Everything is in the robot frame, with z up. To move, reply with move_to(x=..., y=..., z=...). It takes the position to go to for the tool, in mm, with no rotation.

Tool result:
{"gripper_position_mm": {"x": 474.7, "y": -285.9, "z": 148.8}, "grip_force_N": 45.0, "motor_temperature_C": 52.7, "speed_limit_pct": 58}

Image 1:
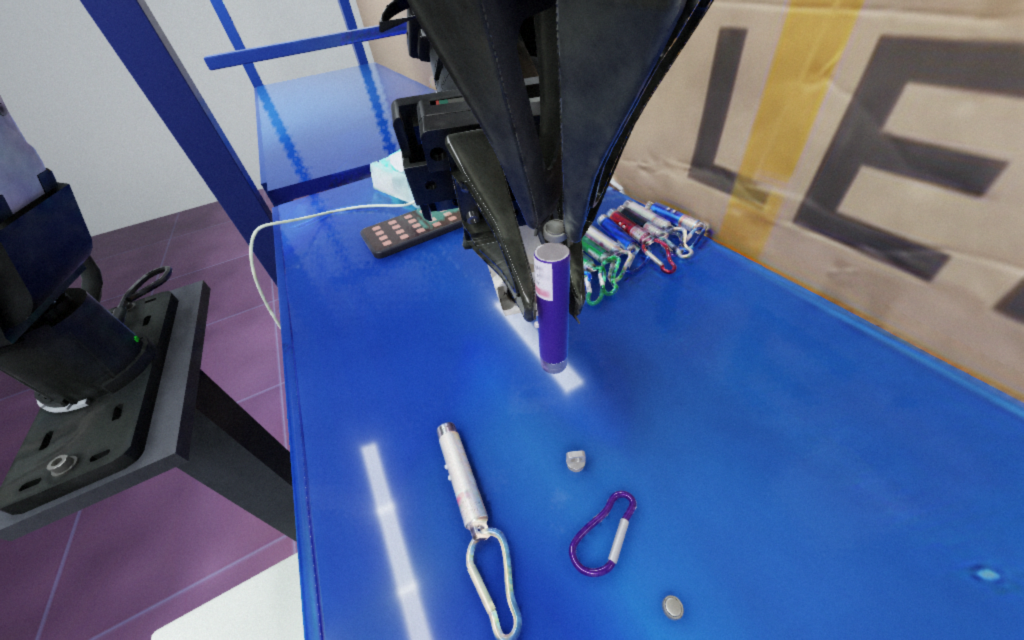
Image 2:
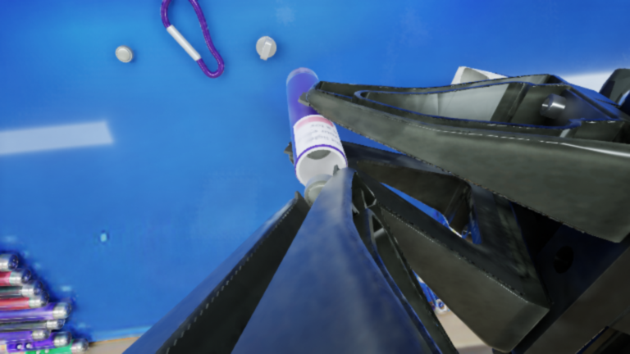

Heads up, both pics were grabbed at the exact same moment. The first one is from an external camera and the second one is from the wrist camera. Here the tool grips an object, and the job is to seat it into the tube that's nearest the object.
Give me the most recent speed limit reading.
58%

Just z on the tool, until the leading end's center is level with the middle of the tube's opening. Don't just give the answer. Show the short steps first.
Now at {"x": 474.7, "y": -285.9, "z": 148.8}
Move by {"x": 0.0, "y": 0.0, "z": -6.5}
x: 474.7 + 0.0 = 474.7
y: -285.9 + 0.0 = -285.9
z: 148.8 - 6.5 = 142.3
So: move_to(x=474.7, y=-285.9, z=142.3)

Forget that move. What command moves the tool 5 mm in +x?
move_to(x=479.7, y=-285.9, z=148.8)
